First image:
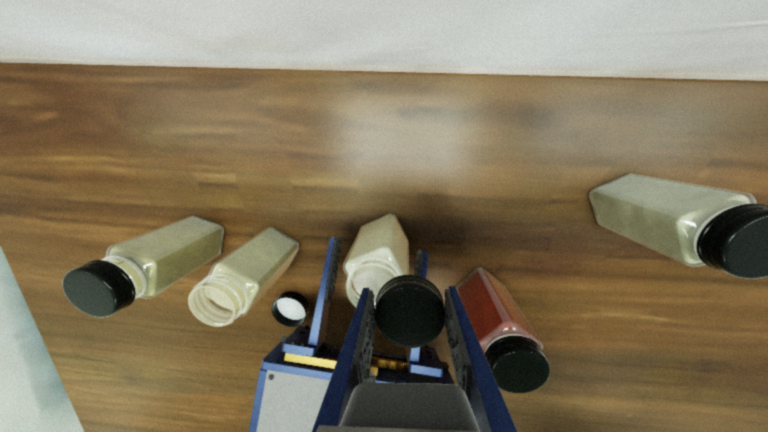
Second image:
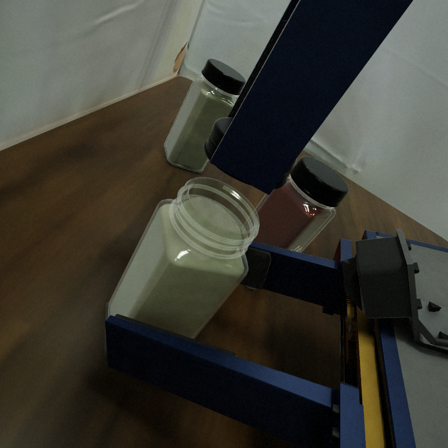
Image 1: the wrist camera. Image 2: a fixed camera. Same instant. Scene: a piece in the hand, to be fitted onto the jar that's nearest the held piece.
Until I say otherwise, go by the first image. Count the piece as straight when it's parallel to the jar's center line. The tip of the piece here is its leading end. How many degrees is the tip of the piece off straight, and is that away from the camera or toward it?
6.7°, away from the camera

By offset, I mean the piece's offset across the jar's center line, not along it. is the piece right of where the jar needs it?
yes

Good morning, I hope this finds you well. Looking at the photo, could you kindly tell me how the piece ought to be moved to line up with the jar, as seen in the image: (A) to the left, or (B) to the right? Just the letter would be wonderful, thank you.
A
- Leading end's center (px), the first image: [409, 305]
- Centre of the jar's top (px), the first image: [372, 292]
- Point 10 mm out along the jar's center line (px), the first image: [370, 302]
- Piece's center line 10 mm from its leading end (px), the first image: [409, 315]
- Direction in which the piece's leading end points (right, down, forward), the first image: [0.08, -0.19, 0.98]
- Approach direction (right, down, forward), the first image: [0.08, -0.31, 0.95]
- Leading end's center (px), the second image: [245, 163]
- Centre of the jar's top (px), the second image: [224, 203]
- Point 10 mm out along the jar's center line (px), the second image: [235, 185]
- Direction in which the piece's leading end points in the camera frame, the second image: [-0.37, 0.76, 0.54]
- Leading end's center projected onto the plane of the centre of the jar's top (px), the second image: [234, 180]
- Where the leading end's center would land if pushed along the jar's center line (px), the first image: [409, 295]
